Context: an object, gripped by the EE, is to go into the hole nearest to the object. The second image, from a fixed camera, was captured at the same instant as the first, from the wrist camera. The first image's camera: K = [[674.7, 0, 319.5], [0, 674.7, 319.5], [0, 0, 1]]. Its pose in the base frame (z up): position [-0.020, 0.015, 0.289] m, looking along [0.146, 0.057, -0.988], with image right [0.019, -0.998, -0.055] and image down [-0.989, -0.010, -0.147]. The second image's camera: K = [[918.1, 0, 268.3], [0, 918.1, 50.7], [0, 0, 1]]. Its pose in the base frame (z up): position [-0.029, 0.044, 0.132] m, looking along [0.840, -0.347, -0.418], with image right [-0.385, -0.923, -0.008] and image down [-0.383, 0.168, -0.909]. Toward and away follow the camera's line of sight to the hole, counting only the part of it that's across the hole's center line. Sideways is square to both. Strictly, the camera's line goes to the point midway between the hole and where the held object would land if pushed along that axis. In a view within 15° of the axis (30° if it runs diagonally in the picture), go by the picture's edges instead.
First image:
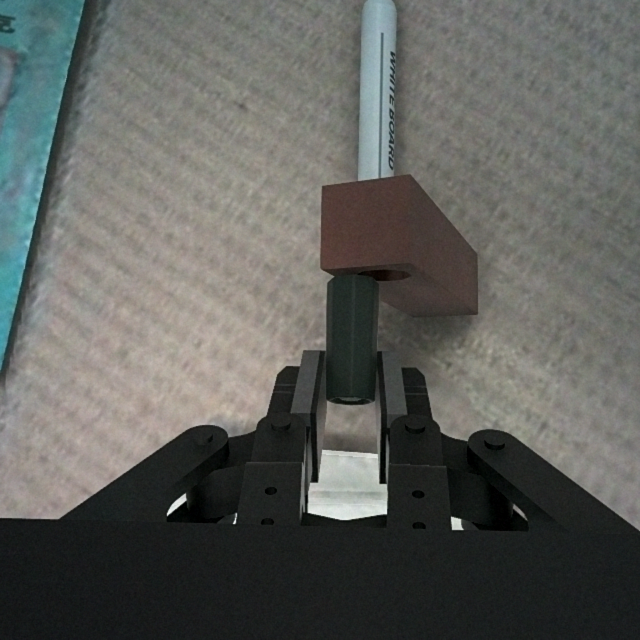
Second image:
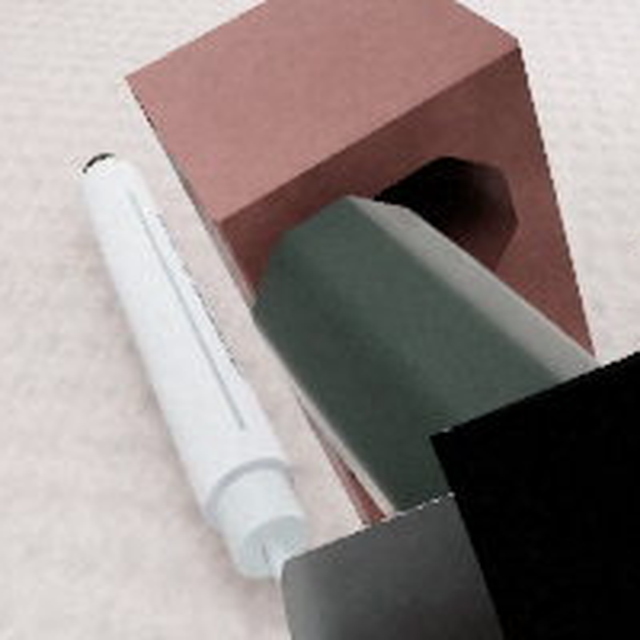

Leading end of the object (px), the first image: [353, 283]
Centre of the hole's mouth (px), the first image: [383, 275]
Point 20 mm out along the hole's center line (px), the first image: [383, 340]
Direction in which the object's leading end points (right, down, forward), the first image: [0.03, -0.95, 0.30]
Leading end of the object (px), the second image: [346, 290]
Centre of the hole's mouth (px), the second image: [432, 246]
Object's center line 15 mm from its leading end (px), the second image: [452, 401]
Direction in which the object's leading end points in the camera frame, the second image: [-0.37, -0.23, 0.90]
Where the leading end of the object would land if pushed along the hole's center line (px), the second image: [331, 271]
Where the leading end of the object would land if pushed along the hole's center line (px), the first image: [353, 275]
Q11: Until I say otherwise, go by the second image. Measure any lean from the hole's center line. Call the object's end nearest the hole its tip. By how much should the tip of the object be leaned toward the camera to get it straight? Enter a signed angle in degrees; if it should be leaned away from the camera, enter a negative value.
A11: 8°
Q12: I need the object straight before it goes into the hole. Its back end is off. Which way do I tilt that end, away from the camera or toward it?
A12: Away from the camera.
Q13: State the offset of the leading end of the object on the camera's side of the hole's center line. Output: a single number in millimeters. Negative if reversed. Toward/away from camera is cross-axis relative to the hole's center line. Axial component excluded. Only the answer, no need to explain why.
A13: 5.5
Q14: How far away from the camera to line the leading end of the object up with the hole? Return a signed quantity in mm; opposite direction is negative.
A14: 5.5
